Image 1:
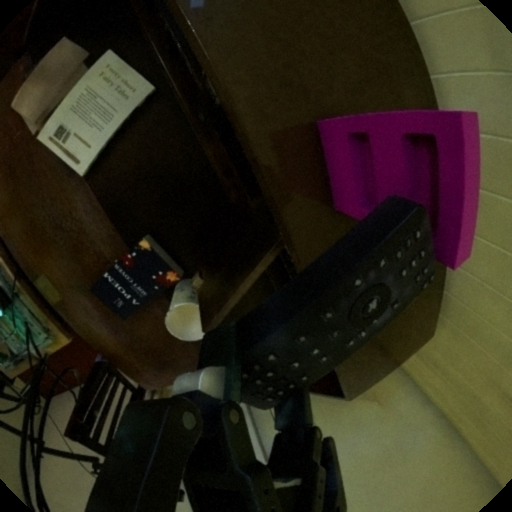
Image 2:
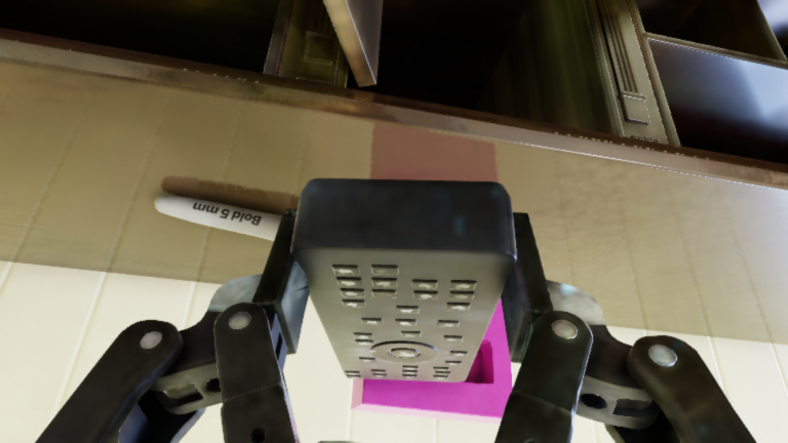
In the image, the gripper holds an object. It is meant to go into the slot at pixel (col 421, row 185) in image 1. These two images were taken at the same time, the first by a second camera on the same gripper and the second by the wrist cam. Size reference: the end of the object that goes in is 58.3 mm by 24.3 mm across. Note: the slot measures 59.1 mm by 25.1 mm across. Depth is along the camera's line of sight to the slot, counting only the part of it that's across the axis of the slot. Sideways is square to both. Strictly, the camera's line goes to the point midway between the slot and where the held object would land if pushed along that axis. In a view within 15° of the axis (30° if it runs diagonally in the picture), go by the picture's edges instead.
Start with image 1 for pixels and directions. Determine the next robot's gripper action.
Tilt the object's rear end 16° toward the top of the picture and 14° to the near side, pivoting on its leading end. Move the object 24.4 mm toward the top of the picture and 9.1 mm to the near side. Then push it straight in.
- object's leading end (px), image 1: (419, 235)
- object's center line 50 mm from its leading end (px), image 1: (357, 295)
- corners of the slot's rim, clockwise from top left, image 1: (400, 132), (436, 134), (436, 240), (406, 225)
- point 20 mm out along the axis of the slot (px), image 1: (399, 194)
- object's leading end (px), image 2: (405, 358)
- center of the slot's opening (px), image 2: (443, 355)
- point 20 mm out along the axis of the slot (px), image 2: (460, 346)
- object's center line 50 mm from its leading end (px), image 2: (405, 323)
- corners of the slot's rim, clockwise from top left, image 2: (392, 324), (491, 339), (494, 385), (390, 373)
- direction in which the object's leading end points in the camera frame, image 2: [0.02, 0.52, 0.85]
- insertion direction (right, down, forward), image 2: [-0.33, 0.45, 0.83]
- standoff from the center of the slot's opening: 10.2 mm
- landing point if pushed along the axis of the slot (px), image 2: (398, 362)
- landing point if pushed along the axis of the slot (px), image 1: (429, 229)
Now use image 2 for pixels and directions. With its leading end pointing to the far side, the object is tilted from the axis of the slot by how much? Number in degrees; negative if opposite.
16
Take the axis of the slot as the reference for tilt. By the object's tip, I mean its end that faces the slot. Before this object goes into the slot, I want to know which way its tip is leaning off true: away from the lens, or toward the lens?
Away from the lens
